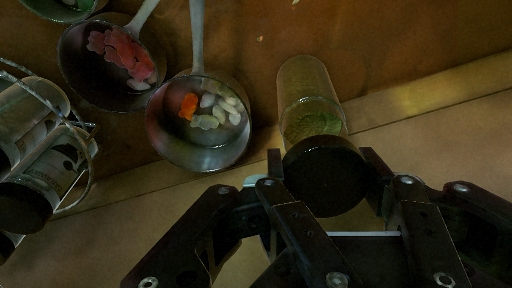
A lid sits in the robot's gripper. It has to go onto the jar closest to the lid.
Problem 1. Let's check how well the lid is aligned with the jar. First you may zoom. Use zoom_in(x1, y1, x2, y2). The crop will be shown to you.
zoom_in(240, 60, 390, 210)
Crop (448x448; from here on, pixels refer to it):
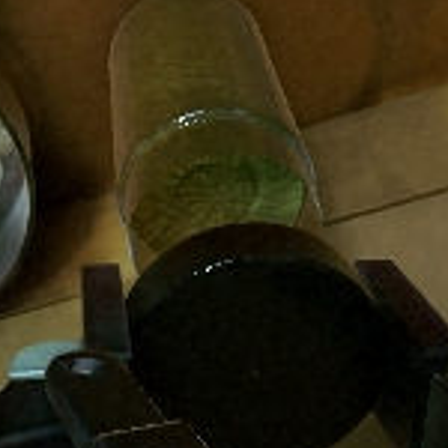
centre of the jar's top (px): (215, 201)
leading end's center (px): (242, 333)
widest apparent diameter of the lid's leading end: 254 px
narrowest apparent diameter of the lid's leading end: 207 px
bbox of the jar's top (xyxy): [130, 127, 303, 268]
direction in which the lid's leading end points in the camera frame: [0.02, -0.47, 0.88]
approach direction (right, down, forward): [0.03, -0.60, 0.80]
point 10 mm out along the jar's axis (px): (221, 228)
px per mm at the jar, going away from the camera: 3.8
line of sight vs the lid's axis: 35 deg
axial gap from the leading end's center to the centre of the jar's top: 42.5 mm
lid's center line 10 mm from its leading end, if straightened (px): (251, 372)
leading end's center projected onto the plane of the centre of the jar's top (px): (214, 201)
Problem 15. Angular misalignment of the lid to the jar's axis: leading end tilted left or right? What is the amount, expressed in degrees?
left, 3 deg
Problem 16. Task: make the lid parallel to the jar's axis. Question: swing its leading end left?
no
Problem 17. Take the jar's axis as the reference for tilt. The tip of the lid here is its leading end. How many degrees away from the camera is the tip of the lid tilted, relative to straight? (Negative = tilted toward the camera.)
9°
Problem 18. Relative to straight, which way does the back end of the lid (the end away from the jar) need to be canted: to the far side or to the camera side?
Far side
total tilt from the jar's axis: 9 deg
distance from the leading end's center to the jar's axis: 0.3 mm
